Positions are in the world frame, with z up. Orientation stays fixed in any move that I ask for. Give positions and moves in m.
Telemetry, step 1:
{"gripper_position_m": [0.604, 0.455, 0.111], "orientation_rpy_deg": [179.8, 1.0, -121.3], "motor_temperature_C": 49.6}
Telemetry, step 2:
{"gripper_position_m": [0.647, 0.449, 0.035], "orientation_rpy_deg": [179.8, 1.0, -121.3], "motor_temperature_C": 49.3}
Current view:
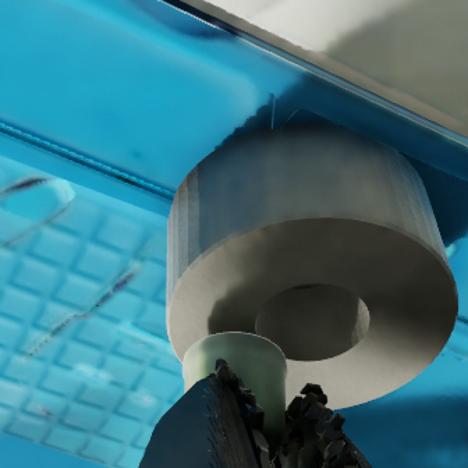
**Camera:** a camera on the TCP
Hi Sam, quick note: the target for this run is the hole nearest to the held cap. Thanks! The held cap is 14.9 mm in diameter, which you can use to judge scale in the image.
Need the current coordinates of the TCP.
[0.647, 0.449, 0.035]
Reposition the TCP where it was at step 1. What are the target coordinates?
[0.604, 0.455, 0.111]
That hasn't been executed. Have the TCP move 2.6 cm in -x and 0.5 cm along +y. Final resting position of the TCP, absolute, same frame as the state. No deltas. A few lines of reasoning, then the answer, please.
Now at [0.647, 0.449, 0.035]
Move by [-0.026, 0.005, 0.000]
x: 0.647 - 0.026 = 0.621
y: 0.449 + 0.005 = 0.454
z: 0.035 + 0.000 = 0.035
Answer: [0.621, 0.454, 0.035]
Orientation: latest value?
[179.8, 1.0, -121.3]
